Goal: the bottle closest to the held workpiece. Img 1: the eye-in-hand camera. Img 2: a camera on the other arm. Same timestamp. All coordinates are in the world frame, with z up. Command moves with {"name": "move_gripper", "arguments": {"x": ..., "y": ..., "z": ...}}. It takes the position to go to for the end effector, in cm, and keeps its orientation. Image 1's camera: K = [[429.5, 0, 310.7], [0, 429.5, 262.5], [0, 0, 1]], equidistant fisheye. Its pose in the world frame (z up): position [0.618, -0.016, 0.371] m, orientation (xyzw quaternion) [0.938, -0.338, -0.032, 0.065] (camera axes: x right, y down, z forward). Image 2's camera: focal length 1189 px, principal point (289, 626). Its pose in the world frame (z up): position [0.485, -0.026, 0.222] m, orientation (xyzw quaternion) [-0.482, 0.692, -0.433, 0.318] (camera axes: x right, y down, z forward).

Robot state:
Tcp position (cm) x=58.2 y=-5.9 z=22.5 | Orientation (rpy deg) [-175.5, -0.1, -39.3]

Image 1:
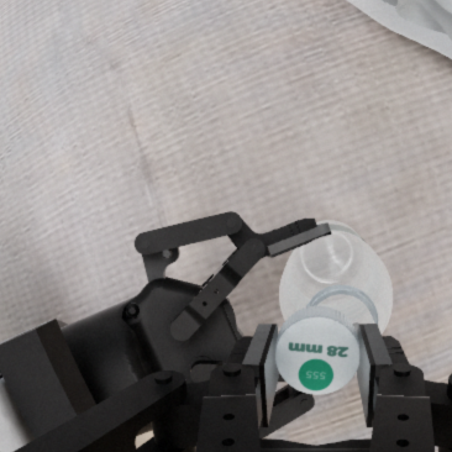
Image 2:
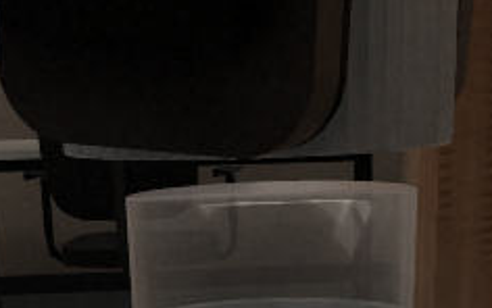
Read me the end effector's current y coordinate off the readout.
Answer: -5.9
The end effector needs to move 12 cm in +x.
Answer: {"name": "move_gripper", "arguments": {"x": 70.2, "y": -5.9, "z": 22.5}}
